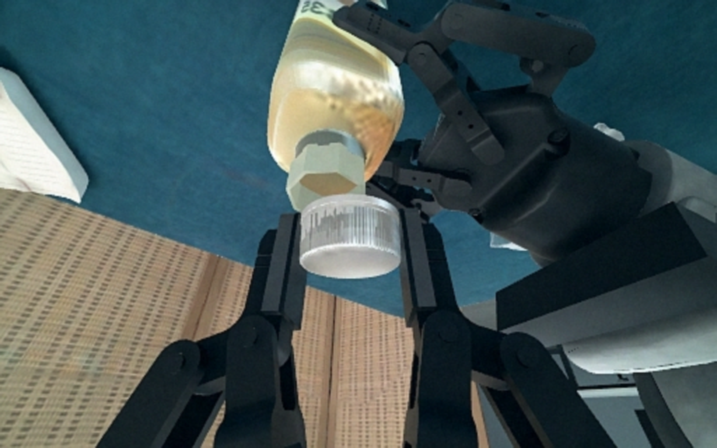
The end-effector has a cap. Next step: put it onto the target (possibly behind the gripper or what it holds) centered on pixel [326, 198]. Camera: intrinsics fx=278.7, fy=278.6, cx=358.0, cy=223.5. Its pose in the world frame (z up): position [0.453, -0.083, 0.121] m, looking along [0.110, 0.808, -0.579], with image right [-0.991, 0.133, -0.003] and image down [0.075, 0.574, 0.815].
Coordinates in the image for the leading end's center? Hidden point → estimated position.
[350, 219]

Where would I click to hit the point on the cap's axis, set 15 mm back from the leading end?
[350, 257]

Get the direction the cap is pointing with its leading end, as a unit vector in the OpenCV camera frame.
[-0.01, -0.89, 0.45]

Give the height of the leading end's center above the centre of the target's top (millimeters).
8.1 mm

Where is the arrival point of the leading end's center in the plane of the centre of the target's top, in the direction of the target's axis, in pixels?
[350, 203]

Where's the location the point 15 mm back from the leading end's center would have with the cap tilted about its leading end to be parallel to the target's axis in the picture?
[349, 254]

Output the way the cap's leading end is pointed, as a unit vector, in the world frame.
[-0.01, -0.15, -0.99]

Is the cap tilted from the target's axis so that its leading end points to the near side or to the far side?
Near side

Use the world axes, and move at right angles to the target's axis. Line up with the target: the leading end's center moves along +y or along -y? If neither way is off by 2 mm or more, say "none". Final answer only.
-y

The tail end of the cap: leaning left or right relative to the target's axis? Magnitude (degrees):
Right, 2 degrees

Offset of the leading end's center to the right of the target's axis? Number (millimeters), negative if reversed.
+9.6

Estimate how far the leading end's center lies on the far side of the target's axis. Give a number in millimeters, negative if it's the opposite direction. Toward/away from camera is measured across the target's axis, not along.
+2.3

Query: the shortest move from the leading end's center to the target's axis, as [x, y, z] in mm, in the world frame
[8.8, -4.3, 0.0]

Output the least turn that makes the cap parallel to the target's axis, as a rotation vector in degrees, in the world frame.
[9, 0, 0]
